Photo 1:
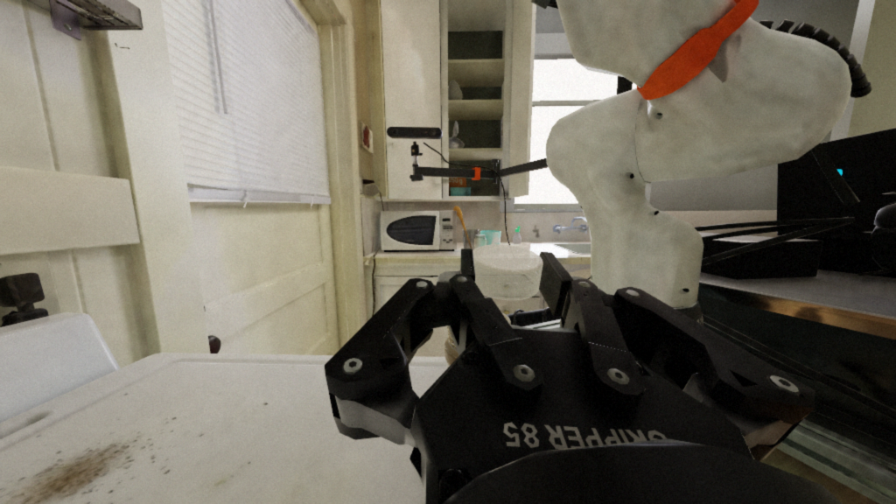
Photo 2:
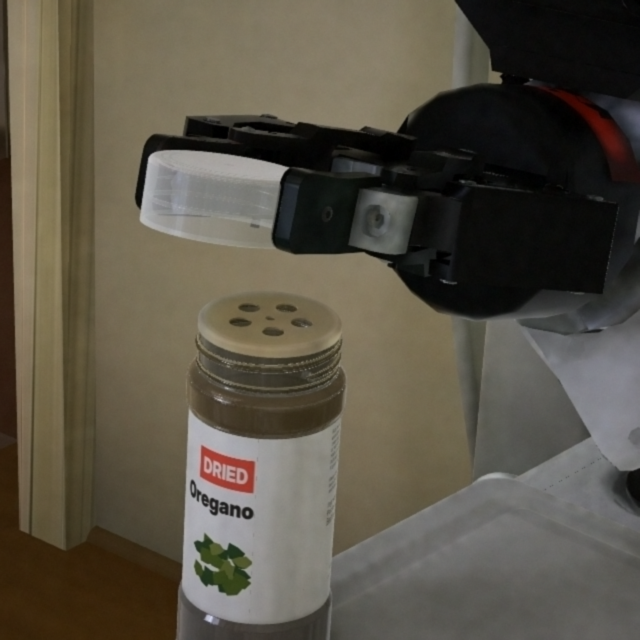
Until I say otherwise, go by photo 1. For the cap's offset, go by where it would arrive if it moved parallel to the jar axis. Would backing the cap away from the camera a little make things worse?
Yes
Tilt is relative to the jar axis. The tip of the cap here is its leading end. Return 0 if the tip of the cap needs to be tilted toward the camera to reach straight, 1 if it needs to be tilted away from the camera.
0
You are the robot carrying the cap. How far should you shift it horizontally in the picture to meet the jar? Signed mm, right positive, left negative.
-15.1 mm
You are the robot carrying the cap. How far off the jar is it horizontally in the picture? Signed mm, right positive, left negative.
+15.1 mm
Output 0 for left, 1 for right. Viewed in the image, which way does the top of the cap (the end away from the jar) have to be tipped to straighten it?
0
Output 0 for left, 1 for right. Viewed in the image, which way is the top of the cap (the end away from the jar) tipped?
1
